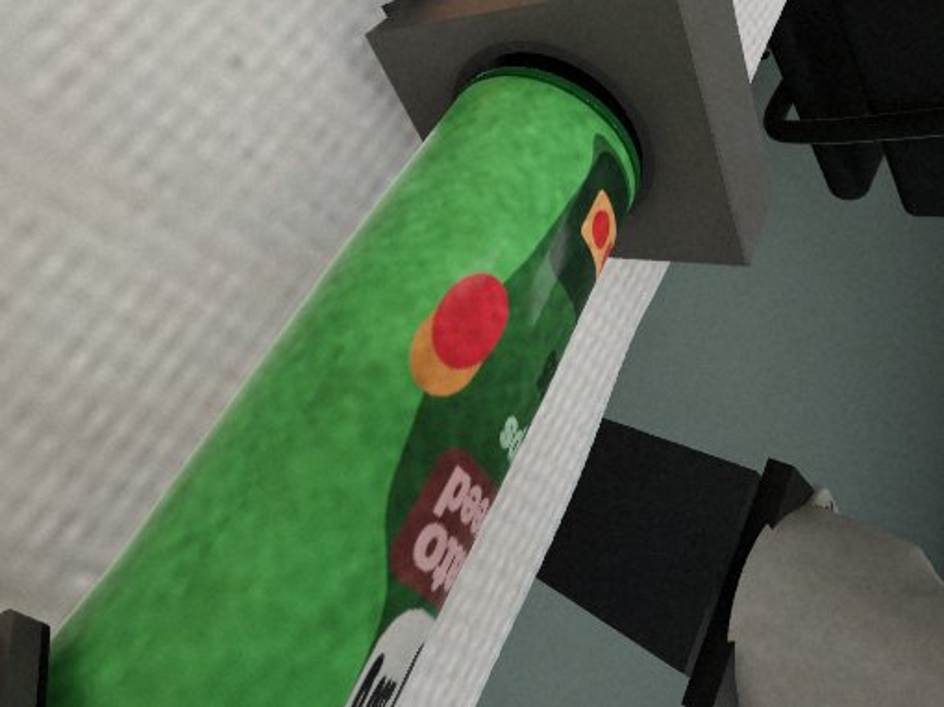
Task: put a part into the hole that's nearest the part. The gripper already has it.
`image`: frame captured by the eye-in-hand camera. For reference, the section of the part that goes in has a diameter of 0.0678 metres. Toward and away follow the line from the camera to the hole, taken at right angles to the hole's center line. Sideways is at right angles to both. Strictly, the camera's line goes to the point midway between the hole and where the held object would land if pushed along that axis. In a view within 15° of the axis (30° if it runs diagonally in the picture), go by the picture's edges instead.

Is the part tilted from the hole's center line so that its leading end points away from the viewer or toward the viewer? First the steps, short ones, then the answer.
Leading end at [546, 148]
50 mm back along its center line: [476, 263]
If it were straight, that would be at [471, 252]
The difference has a component of 7.1 px away from the viewer
At about 1.89 px/mm, that's 7.1 / 1.89 = 3.8 mm
Its tail end leans asin(3.8 / 50) = 4° that way, so its leading end points toward the viewer
Answer: toward
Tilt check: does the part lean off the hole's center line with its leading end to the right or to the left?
left
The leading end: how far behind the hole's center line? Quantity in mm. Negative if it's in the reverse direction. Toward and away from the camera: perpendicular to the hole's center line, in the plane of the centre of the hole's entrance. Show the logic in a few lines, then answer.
Leading end at [546, 148], hole at [548, 142]
Gap along the axis ≈ 4.3 mm
Pushed straight in, it lands at [551, 141]
Its miss has a component of 2.8 px toward the viewer
Scale that way ≈ 2.07 px/mm
Offset = 2.8 / 2.07 = 1.4 mm
Answer: -1.4
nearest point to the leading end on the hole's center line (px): [542, 149]
